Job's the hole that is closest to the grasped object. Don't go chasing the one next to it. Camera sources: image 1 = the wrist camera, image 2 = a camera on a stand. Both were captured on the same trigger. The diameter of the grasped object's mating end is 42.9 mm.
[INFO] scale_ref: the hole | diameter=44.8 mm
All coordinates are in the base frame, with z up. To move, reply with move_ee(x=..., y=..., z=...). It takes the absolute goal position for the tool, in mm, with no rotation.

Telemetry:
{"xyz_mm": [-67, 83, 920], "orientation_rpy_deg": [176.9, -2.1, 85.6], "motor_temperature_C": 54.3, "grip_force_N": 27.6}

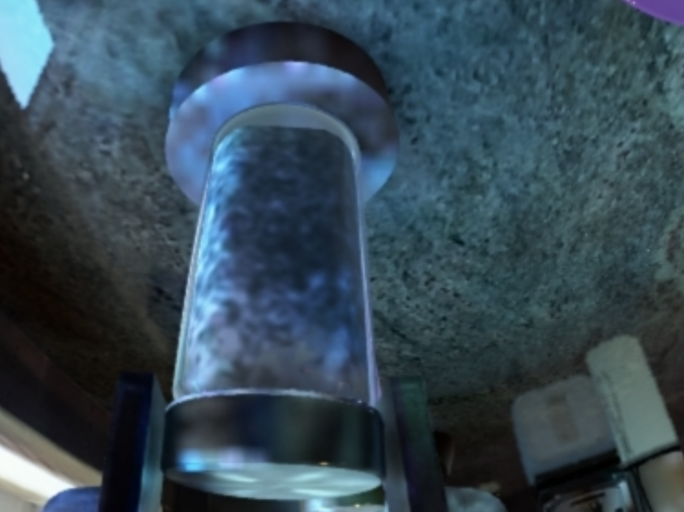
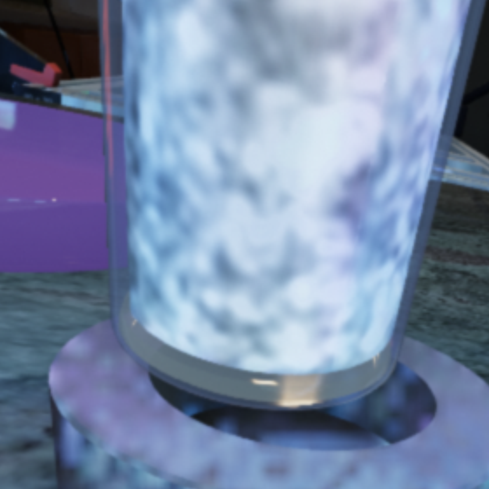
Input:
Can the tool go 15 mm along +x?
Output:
move_ee(x=-52, y=83, z=920)
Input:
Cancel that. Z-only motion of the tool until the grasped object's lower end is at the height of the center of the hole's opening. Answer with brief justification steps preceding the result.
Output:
Now at [-67, 83, 920]
Move by [0, 0, -4]
x: -67 + 0 = -67
y: 83 + 0 = 83
z: 920 - 4 = 916
Final answer: move_ee(x=-67, y=83, z=916)
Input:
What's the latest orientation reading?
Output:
[176.9, -2.1, 85.6]
